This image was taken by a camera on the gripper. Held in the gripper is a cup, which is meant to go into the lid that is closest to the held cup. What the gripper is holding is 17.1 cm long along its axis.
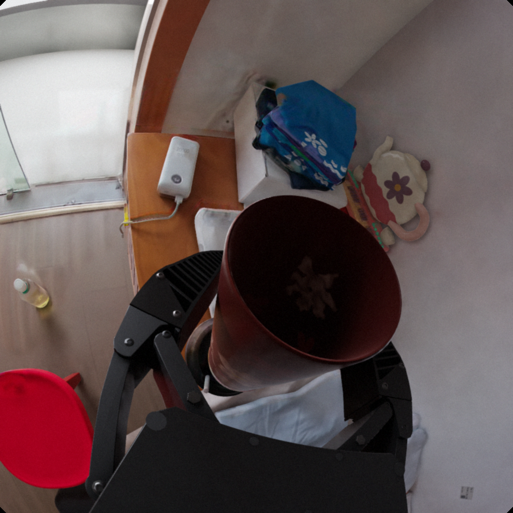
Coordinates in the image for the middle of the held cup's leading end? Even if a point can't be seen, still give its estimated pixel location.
(240, 360)

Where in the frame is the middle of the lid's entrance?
(230, 356)

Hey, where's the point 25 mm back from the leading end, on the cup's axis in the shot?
(246, 354)

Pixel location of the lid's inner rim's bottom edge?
(227, 389)

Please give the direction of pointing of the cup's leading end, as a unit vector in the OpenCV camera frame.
[-0.26, 0.59, 0.77]

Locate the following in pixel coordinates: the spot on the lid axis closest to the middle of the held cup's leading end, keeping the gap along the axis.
(237, 357)

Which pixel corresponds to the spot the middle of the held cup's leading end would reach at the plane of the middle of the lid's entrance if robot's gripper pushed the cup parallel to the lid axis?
(232, 359)

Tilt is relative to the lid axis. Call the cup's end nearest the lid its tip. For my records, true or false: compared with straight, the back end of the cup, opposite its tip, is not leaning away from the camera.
True

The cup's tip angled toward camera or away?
away

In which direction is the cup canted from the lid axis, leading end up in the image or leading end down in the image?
Down

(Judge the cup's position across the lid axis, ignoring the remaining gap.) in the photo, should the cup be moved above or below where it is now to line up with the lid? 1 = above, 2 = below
1
